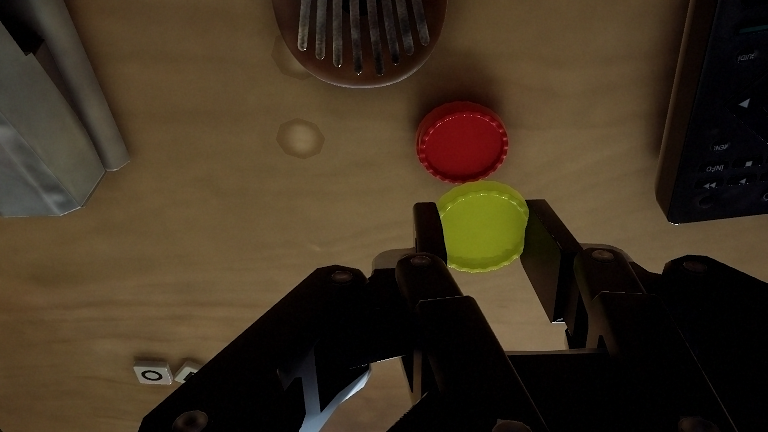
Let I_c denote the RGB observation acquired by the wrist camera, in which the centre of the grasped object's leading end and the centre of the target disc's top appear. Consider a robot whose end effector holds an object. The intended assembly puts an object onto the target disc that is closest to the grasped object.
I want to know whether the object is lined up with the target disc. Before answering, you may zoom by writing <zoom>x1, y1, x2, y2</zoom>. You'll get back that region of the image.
<zoom>360, 60, 590, 290</zoom>
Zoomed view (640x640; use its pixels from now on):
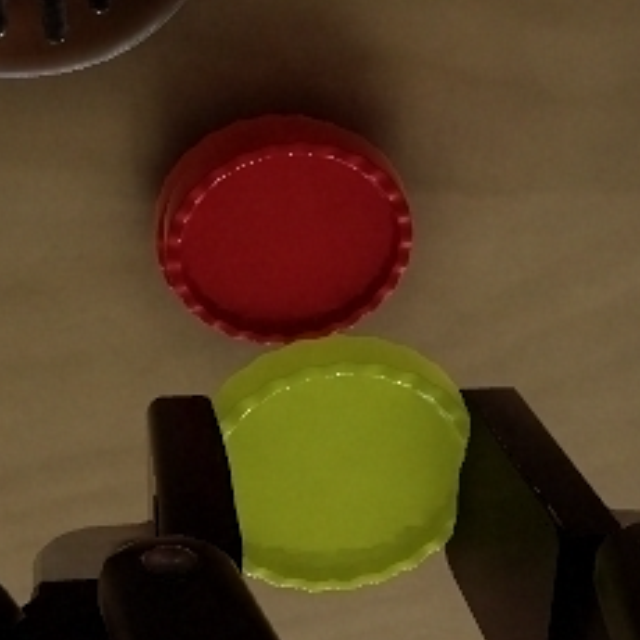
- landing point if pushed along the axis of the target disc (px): (297, 271)
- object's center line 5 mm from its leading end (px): (335, 478)
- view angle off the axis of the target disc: 35.9 degrees
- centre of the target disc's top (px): (289, 250)

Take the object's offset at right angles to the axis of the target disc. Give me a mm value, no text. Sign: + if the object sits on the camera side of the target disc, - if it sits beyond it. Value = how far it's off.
-3.6

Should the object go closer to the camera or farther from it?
Closer

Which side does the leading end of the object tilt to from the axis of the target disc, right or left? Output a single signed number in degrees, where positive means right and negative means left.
-2.4

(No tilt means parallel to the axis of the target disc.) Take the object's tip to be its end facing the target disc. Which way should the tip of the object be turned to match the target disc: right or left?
Right
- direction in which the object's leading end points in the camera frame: [-0.01, -0.58, 0.82]

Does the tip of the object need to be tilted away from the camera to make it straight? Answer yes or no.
no

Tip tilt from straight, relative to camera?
6.4° away from the camera.
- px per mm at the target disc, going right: 7.9
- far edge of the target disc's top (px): (305, 344)
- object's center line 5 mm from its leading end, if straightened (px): (334, 482)
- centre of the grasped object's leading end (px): (329, 452)
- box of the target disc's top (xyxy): [165, 142, 414, 346]
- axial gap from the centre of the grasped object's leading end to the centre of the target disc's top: 34.6 mm
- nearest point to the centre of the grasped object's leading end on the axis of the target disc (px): (319, 429)
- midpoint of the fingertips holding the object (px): (328, 469)
